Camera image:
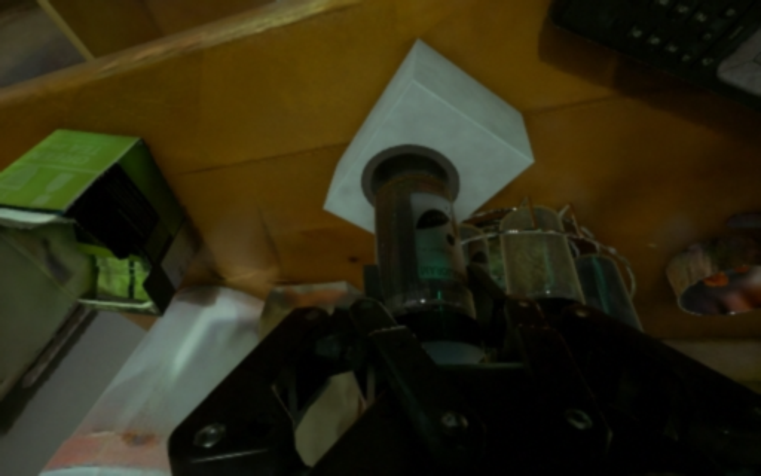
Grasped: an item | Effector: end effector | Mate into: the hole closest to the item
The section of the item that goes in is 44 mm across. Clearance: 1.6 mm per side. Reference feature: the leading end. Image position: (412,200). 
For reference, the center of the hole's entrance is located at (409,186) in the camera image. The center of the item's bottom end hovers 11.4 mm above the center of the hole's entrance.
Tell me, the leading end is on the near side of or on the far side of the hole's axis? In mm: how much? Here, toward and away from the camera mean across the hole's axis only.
far side, 0.2 mm
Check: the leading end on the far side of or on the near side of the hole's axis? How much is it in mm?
far side, 0.2 mm
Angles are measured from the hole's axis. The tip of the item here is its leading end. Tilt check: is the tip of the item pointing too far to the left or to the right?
left
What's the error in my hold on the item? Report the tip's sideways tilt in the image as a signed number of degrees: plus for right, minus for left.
-8.5°
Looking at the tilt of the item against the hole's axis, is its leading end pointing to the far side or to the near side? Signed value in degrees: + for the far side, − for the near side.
-4.3
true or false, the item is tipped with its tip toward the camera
true
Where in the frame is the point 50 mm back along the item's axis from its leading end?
(420,276)
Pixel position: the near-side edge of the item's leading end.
(415,172)
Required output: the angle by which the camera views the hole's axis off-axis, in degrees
40.4°
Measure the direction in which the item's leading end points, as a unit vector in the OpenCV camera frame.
[-0.03, -0.80, 0.60]
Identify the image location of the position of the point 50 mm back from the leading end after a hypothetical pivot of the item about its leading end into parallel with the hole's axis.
(405,271)
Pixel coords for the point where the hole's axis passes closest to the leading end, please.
(408,199)
